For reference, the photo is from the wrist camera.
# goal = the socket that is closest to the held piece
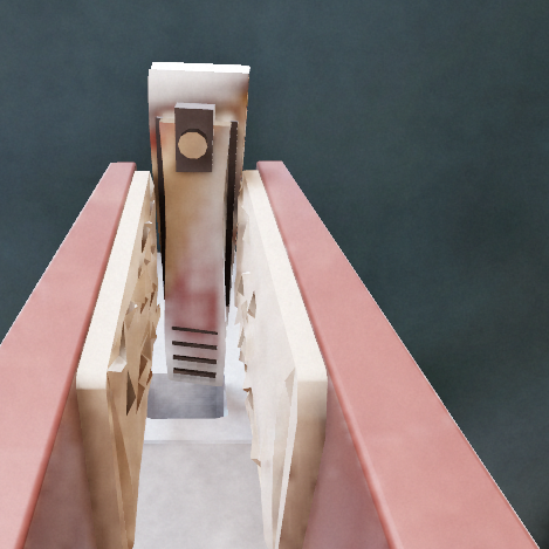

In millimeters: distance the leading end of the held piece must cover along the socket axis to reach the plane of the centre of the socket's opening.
4 mm

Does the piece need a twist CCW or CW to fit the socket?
It needs an 8.5° twist CCW.

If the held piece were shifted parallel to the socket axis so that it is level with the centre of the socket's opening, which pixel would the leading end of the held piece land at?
(197, 393)

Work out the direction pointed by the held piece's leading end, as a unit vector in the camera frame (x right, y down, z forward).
[0.01, 0.80, 0.60]

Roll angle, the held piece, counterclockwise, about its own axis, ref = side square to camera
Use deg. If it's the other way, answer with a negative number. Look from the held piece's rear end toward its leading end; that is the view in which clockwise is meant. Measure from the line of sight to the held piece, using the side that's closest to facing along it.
-7.9

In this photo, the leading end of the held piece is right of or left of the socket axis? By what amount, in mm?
Right, 2 mm

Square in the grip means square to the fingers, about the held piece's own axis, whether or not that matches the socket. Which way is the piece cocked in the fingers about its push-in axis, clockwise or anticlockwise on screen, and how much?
clockwise, 8.6°

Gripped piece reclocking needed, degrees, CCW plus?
+8.6°

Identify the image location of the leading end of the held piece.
(197, 373)

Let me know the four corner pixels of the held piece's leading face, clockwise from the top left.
(174, 356), (225, 362), (222, 390), (168, 384)

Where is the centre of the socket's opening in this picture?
(184, 394)

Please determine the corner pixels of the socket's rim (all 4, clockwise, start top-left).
(145, 373), (224, 373), (228, 418), (138, 419)

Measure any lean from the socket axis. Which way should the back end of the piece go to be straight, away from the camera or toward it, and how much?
Away from the camera, 15.0 degrees.

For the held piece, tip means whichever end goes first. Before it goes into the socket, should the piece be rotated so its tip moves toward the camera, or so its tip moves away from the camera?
It should be rotated so its tip moves toward the camera.
